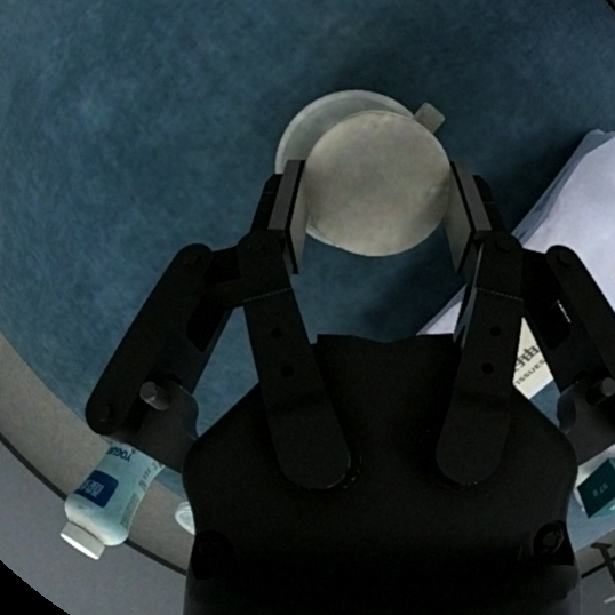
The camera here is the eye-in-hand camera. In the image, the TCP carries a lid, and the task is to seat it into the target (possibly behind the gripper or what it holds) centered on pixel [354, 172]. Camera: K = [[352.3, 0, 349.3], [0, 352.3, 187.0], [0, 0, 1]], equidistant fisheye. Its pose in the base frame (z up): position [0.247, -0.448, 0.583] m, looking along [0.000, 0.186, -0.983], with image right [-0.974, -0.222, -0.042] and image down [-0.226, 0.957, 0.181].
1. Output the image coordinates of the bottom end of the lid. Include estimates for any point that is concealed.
[375, 175]
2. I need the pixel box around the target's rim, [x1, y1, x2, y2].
[281, 97, 428, 243]
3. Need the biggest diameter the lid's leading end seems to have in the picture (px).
129
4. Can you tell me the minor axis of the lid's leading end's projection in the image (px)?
124
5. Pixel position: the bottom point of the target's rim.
[354, 244]
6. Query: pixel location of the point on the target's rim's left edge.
[280, 172]
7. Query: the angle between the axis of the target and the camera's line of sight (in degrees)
8
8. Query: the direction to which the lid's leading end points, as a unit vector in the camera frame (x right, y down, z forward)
[0.03, -0.29, 0.96]
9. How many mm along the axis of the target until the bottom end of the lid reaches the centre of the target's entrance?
Hard to tell from nearly end-on: about 11 to 28 mm. A look from the side would settle it.
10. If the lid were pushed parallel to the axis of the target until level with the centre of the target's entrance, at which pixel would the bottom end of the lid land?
[374, 170]
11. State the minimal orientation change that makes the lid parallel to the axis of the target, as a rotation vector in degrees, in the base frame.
[6, 2, 0]
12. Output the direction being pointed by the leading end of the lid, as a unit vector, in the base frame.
[0.04, -0.11, -0.99]
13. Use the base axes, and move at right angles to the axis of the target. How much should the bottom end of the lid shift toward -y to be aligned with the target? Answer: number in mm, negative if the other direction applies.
-3
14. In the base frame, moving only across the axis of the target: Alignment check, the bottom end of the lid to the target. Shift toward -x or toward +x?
+x
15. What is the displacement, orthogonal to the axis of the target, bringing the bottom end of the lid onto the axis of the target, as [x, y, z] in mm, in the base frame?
[8.6, 3.0, 0.0]
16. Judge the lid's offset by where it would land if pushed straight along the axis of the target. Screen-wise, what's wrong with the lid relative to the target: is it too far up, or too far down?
It's too far up on the screen.
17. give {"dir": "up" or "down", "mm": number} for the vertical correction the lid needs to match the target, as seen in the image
{"dir": "down", "mm": 1}
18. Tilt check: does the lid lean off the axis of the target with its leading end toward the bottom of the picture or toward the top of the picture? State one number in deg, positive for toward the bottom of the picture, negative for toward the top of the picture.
-7
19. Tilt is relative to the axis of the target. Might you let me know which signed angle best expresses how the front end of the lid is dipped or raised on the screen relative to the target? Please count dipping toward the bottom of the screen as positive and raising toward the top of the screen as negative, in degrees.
-7°
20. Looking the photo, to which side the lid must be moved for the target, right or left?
Left
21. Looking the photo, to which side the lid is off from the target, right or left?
Right
